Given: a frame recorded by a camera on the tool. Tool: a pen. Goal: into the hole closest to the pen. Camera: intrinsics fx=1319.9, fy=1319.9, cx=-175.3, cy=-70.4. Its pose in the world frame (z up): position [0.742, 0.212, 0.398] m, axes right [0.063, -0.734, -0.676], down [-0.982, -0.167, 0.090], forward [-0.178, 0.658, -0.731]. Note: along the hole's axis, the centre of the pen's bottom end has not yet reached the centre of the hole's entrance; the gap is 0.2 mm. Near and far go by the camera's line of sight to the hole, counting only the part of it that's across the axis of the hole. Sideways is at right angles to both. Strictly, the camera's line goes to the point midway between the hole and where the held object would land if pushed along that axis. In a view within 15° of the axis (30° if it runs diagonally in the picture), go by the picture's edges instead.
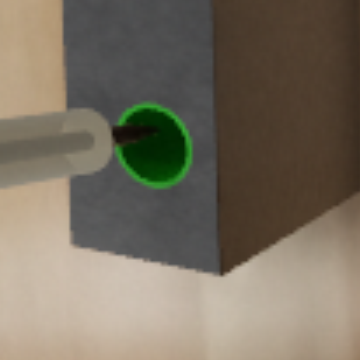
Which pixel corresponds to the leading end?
[157, 129]

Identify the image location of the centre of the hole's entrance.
[152, 145]

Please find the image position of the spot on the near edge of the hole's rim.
[183, 132]

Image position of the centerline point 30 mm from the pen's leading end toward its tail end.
[16, 150]

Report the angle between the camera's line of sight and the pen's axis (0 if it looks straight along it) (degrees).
34°

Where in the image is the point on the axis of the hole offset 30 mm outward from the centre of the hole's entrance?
[29, 197]

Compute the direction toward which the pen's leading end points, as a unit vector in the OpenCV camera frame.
[0.74, 0.02, 0.68]

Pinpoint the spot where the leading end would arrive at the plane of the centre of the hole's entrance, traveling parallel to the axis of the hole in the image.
[157, 129]

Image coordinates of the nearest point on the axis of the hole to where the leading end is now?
[151, 145]

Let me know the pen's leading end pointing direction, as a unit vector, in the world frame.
[-0.09, -0.10, -0.99]

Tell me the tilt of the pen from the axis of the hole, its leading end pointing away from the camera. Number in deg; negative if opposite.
-2

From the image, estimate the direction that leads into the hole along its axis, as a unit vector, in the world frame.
[0.00, 0.00, -1.00]

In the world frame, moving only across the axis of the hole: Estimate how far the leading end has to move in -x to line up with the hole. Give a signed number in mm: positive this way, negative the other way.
+2.4

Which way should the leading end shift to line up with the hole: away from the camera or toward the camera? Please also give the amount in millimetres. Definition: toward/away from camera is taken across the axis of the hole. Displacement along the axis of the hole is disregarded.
Away, 1.8 mm

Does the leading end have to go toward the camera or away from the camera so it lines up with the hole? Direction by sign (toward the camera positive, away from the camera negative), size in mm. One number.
-1.8

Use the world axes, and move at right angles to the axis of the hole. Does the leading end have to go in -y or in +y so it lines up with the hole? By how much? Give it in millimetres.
+y, 0.5 mm
